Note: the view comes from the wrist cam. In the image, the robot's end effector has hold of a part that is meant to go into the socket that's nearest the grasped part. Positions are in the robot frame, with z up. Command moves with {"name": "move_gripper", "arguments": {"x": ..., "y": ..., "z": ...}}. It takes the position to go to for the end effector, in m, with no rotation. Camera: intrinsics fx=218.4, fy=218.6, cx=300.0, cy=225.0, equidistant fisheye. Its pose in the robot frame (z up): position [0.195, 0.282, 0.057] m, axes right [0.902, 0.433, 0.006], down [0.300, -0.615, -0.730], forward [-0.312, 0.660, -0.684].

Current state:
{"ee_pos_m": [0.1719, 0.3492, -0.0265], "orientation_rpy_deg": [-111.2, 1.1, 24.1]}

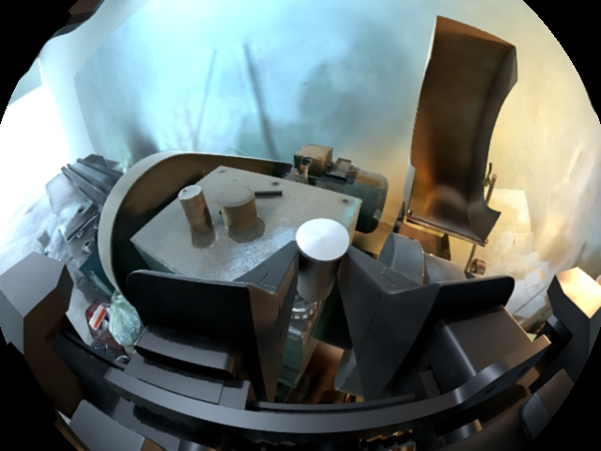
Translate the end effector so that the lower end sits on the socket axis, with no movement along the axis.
{"name": "move_gripper", "arguments": {"x": 0.1628, "y": 0.3468, "z": -0.0265}}
